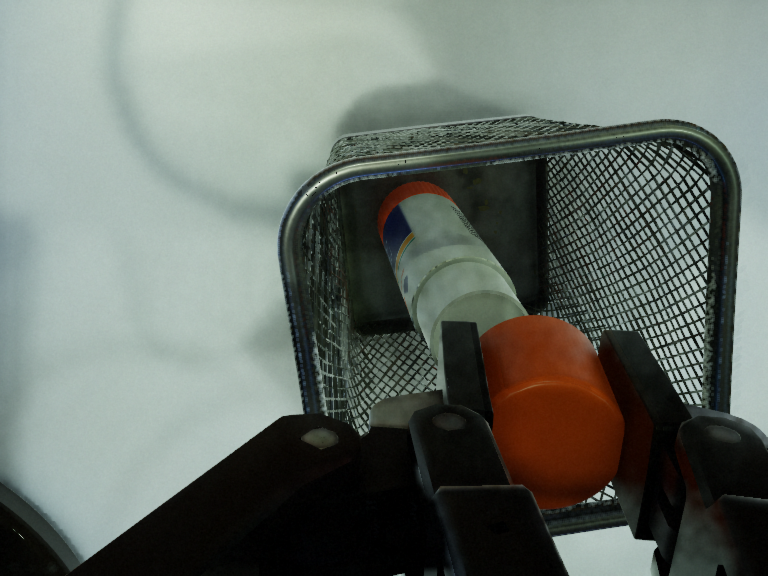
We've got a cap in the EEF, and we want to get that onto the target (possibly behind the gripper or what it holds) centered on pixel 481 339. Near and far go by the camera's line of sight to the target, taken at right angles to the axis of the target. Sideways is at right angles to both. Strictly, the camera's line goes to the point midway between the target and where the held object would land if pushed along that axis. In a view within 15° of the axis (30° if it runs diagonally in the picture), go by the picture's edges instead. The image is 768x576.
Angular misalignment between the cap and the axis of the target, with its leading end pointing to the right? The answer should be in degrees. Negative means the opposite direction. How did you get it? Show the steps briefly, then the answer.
Leading end at (530, 377)
20 mm back along its center line: (545, 431)
If it were straight, that would be at (561, 427)
The difference has a component of 16.2 px to the left
At about 5.66 px/mm, that's 16.2 / 5.66 = 2.9 mm
Its tail end leans asin(2.9 / 20) = 8° that way, so its leading end points to the right
Answer: 8

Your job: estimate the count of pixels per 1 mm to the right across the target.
4.4

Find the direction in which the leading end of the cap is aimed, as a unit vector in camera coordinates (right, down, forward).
[0.03, -0.39, 0.92]

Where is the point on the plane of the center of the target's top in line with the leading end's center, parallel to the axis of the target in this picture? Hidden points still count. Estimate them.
(499, 325)
